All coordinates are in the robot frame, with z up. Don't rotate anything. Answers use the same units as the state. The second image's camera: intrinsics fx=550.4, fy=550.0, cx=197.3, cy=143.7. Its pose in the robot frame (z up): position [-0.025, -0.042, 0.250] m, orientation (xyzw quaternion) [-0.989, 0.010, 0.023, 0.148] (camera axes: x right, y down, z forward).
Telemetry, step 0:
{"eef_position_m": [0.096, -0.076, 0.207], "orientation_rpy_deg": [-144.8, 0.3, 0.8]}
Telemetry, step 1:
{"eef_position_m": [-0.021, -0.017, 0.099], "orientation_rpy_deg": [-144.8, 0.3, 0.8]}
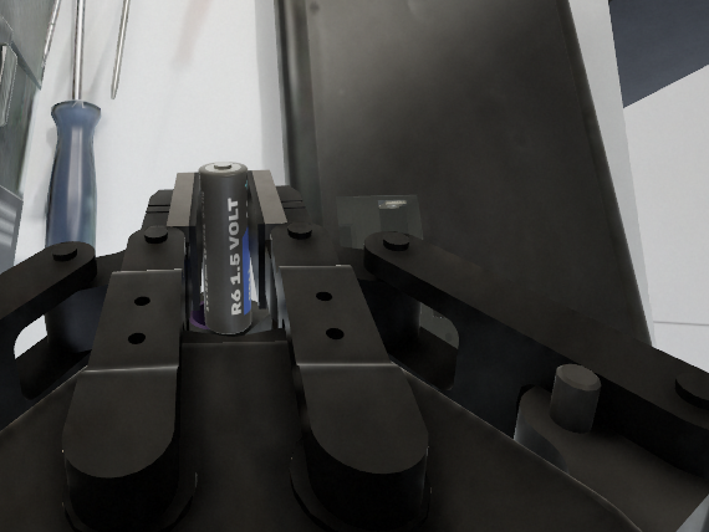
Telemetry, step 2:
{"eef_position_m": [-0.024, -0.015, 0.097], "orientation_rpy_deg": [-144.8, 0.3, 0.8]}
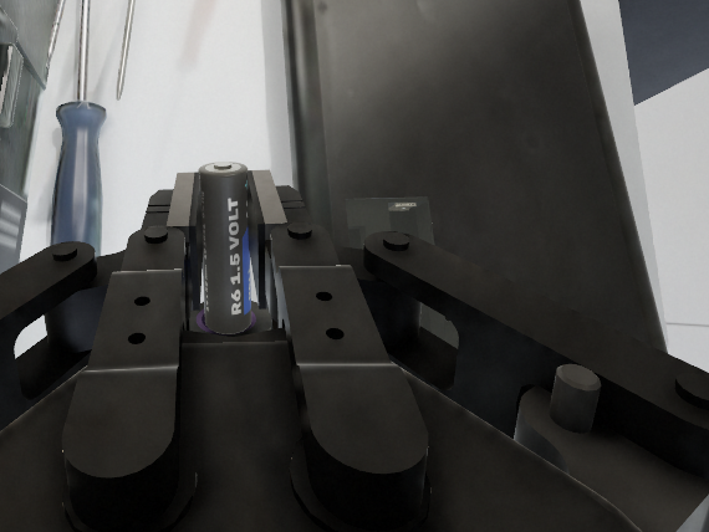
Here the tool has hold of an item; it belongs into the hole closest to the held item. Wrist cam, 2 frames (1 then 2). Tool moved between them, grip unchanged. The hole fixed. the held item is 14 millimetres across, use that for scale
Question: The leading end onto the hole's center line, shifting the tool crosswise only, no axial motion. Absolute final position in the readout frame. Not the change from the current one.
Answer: [-0.025, -0.013, 0.094]

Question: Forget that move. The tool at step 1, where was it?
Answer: [-0.021, -0.017, 0.099]
